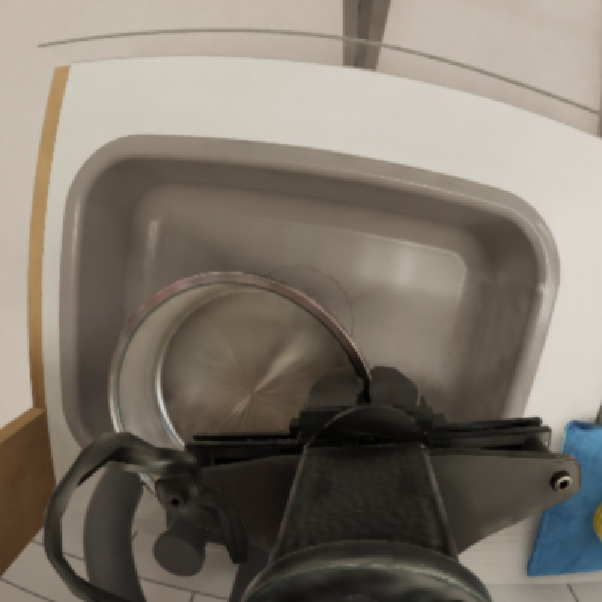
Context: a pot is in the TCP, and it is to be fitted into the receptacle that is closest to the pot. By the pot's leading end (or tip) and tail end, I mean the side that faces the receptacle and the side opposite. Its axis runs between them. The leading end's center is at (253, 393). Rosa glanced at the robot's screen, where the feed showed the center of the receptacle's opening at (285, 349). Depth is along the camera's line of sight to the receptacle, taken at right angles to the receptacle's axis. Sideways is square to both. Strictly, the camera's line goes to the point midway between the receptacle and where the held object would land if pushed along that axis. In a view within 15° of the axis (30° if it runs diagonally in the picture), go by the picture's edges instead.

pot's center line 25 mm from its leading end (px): (234, 416)
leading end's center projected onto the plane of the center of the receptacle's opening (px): (266, 367)
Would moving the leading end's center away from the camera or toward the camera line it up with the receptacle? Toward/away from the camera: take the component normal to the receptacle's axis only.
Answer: toward
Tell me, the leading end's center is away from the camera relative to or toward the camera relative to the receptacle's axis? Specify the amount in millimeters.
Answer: away, 11.5 mm
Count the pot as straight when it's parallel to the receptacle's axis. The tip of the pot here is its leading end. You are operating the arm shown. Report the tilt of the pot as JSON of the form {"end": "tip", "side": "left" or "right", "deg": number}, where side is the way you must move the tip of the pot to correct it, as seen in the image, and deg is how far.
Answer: {"end": "tip", "side": "left", "deg": 4.6}
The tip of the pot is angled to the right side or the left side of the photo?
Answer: It is angled to the right side.
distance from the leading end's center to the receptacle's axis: 12.1 mm
